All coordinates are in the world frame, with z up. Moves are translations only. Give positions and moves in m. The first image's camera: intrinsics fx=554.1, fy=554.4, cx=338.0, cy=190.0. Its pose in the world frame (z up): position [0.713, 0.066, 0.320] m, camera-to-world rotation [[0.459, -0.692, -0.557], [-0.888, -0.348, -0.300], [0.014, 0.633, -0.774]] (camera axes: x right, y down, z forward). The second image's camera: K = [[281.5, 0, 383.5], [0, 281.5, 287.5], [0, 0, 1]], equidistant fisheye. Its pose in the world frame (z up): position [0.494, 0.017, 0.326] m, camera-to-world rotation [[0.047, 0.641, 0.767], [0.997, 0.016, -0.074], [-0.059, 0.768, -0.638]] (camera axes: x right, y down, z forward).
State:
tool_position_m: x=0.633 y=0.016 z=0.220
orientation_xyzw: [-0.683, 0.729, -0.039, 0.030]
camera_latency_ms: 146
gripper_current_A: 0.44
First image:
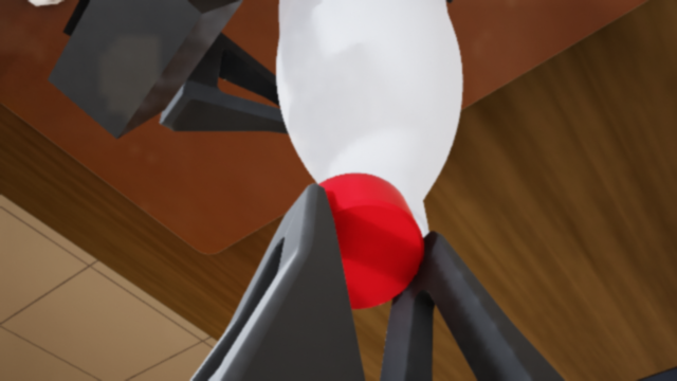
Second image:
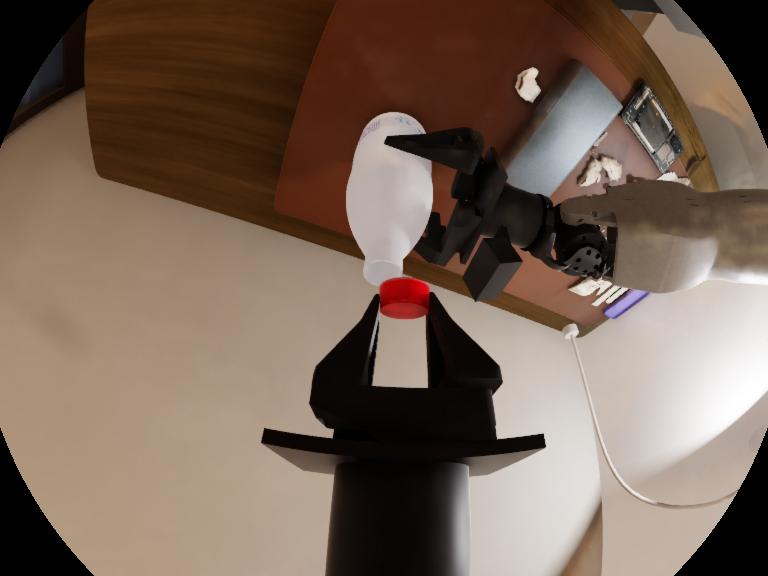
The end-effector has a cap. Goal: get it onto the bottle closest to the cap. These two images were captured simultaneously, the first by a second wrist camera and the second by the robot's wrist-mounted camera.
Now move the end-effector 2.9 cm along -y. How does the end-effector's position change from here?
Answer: x=0.000 y=-0.029 z=0.000
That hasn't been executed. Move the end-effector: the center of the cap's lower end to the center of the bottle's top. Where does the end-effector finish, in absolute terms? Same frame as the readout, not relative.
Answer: x=0.628 y=0.002 z=0.213
